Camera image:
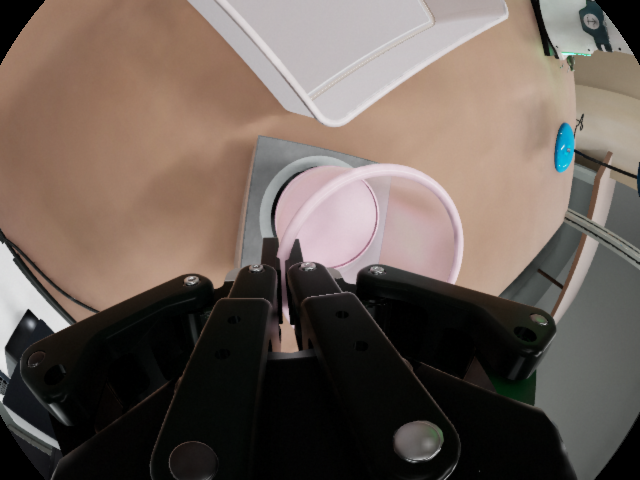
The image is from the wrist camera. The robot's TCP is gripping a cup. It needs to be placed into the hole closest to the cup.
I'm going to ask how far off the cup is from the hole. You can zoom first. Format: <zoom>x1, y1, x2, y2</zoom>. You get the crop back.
<zoom>200, 100, 400, 300</zoom>
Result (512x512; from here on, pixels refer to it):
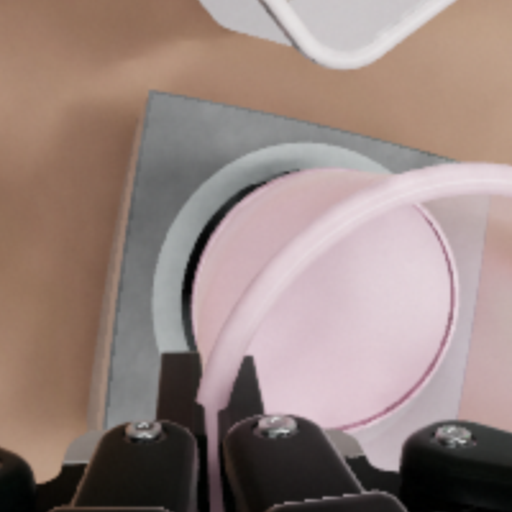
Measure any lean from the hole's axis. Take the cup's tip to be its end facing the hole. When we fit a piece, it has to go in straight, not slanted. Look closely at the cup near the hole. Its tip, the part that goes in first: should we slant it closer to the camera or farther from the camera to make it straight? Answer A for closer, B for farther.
A
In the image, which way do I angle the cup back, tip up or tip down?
Tip down
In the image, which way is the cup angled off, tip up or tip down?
Tip up
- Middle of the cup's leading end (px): (329, 305)
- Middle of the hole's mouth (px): (314, 303)
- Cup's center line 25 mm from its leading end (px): (352, 327)
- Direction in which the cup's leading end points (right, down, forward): [-0.22, -0.31, 0.93]
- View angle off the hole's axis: 21°
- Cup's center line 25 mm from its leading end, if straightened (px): (364, 312)
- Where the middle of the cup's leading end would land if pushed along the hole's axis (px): (316, 303)
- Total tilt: 12°
